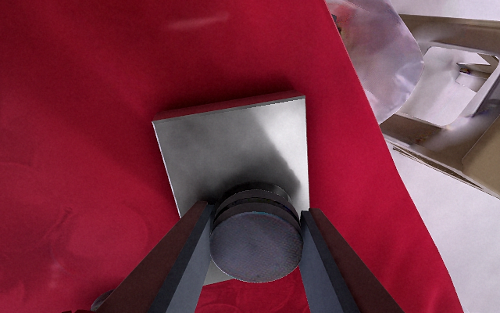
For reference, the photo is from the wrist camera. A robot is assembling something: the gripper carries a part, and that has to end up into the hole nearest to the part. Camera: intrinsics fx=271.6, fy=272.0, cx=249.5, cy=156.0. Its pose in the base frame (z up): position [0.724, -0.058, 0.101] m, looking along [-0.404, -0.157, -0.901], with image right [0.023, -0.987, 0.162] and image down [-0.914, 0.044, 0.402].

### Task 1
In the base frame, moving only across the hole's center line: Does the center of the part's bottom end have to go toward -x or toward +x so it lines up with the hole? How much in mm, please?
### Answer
-x, 0.8 mm

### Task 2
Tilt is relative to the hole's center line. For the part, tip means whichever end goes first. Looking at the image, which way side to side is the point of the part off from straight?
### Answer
Right

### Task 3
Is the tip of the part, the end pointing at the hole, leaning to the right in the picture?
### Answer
Yes

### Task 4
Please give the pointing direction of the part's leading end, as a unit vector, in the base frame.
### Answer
[0.05, -0.21, -0.98]

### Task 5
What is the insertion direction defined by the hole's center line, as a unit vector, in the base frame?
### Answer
[0.00, 0.00, -1.00]

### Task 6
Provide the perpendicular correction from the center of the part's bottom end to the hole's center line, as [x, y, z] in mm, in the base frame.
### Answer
[-0.8, 0.4, 0.0]

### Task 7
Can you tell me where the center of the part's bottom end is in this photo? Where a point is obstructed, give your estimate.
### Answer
[256, 225]

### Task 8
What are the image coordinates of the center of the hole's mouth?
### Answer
[253, 217]

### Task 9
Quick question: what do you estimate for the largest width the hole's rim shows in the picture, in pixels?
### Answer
85 px

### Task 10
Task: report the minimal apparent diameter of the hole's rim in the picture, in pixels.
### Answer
68 px

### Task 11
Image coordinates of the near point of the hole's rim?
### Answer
[242, 182]

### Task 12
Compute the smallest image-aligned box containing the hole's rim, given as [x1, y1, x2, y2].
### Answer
[210, 180, 293, 250]

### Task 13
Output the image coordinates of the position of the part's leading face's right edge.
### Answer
[299, 218]

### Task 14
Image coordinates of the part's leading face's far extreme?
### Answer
[265, 256]

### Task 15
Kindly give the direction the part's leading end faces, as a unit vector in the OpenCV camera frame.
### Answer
[0.05, -0.44, 0.89]

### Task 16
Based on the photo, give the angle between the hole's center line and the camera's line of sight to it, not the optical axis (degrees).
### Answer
38.0°

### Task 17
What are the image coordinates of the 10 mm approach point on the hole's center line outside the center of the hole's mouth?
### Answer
[257, 234]

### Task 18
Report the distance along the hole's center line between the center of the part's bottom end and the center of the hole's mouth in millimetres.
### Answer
5.7 mm

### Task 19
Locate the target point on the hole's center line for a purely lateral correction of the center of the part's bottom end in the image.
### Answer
[255, 226]

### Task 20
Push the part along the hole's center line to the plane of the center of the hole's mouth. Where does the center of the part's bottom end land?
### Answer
[254, 216]

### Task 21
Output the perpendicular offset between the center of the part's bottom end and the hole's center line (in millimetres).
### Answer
0.9 mm
